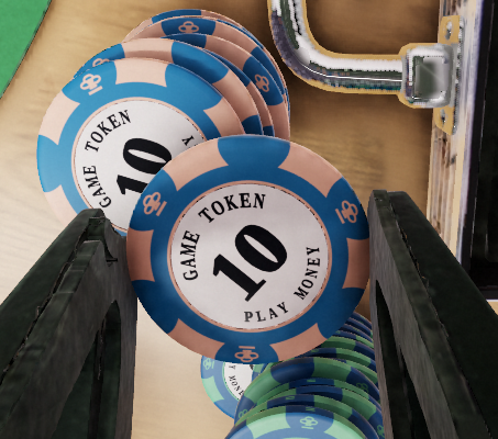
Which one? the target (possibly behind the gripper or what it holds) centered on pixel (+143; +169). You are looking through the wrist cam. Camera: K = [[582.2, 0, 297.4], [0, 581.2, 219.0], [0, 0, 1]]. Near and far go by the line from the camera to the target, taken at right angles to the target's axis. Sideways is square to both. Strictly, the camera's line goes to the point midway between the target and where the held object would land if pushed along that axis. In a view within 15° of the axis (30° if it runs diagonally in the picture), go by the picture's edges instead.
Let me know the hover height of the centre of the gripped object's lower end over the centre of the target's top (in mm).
15.3 mm

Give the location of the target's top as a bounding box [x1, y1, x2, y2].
[35, 58, 250, 268]

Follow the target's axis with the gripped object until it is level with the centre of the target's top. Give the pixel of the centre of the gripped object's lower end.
(256, 222)
